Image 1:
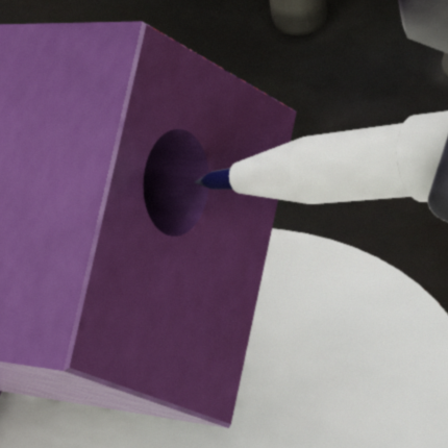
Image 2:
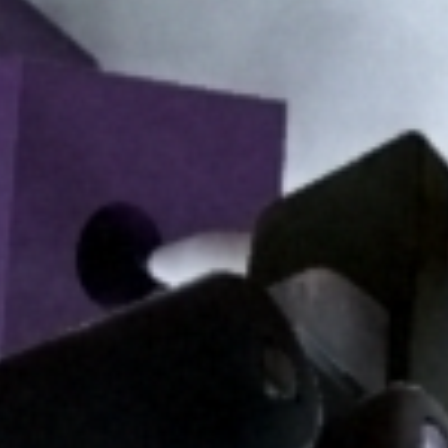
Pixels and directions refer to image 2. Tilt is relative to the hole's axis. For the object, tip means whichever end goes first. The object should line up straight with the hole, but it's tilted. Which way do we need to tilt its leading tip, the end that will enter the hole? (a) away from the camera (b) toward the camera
b

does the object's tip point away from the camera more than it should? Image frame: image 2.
yes
